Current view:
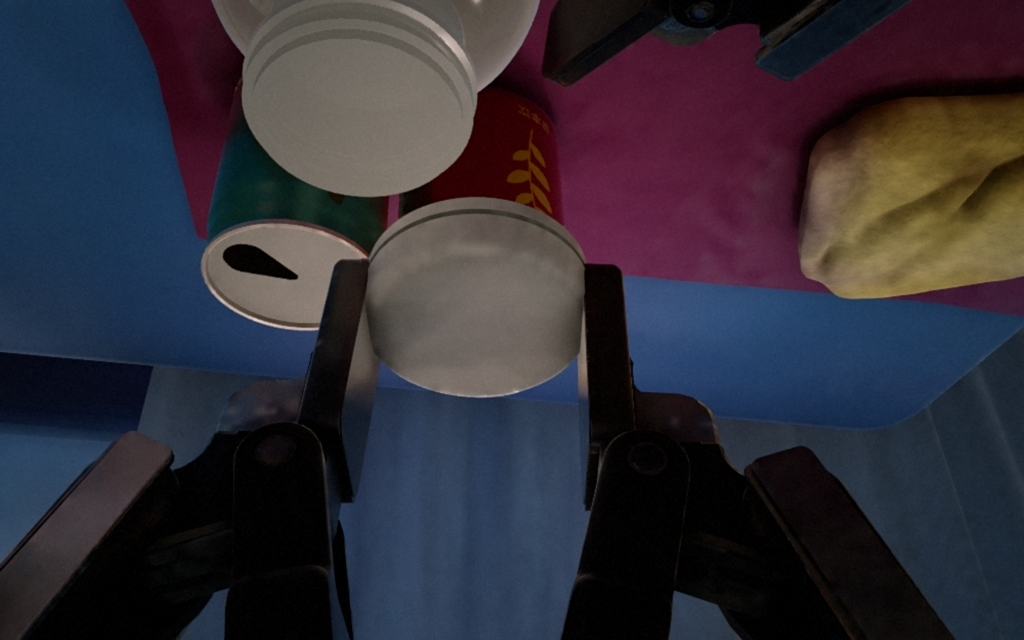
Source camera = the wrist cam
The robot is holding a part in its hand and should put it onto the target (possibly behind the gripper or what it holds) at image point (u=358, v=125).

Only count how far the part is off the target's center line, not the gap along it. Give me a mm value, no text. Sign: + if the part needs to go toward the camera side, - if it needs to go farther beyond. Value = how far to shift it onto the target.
20.2

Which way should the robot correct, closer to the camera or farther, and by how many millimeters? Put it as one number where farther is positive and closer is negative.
-20.2 mm

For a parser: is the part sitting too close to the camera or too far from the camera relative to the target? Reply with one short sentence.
It is too far from the camera.

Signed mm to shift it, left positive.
21.6 mm

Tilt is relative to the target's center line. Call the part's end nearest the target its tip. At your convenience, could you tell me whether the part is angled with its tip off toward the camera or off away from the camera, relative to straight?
Away

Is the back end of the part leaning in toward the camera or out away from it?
toward
